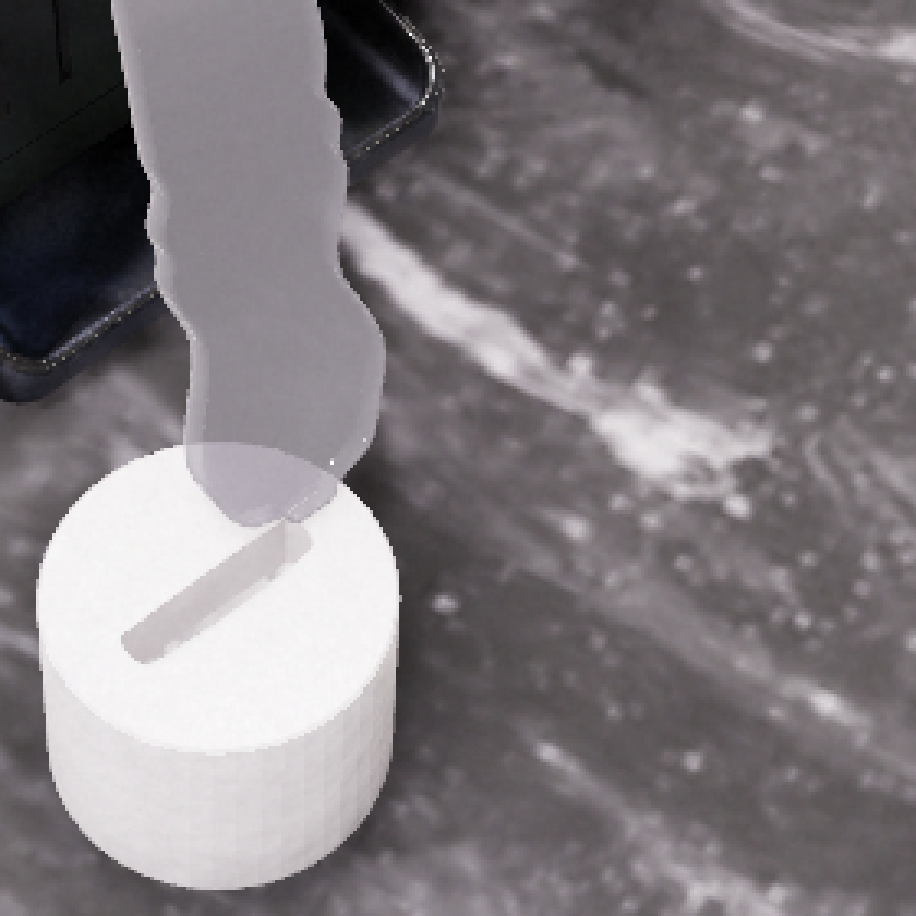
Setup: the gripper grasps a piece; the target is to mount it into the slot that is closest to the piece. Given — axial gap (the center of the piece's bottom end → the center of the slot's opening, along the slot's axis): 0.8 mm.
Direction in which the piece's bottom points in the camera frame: [0.06, 0.70, 0.71]
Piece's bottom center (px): [310, 510]
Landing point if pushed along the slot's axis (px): [310, 513]
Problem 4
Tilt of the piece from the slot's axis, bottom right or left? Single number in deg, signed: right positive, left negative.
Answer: 7.4
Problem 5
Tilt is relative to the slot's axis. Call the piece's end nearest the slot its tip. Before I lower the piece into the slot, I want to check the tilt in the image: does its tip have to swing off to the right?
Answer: No
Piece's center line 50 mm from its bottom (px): [254, 208]
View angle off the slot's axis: 30.3°
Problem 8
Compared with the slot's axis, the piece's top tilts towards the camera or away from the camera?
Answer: Away
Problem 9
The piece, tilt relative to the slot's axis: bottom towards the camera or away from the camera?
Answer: Towards
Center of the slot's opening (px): [219, 592]
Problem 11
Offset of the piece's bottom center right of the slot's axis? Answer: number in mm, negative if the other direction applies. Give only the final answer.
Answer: 10.5
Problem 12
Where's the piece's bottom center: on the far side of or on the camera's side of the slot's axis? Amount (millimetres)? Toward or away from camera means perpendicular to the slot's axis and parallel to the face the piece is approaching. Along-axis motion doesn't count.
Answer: Far side, 10.5 mm
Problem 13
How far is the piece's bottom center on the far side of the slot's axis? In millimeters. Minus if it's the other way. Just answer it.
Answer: 10.5
